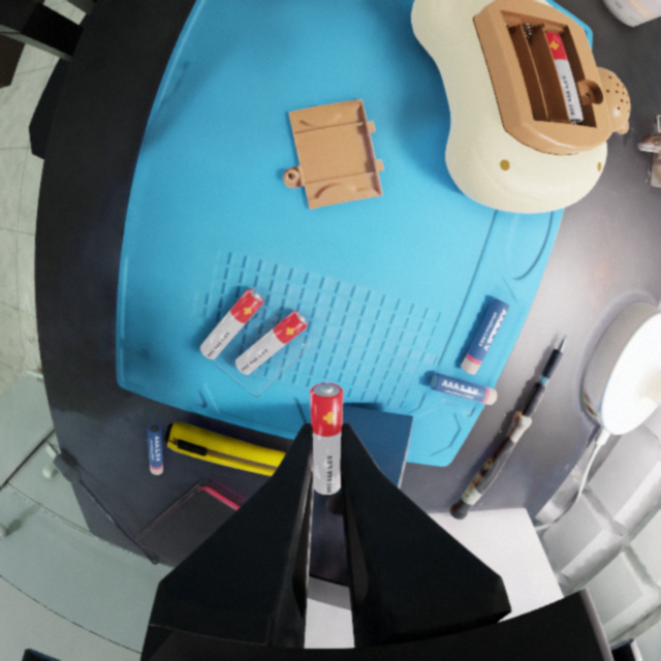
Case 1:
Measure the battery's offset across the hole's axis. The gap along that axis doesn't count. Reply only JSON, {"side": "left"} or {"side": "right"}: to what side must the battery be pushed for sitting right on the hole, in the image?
{"side": "right"}

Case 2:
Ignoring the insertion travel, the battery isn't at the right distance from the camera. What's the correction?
Bring it closer to the camera.

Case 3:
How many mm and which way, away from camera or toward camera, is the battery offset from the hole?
3.6 mm away from the camera.
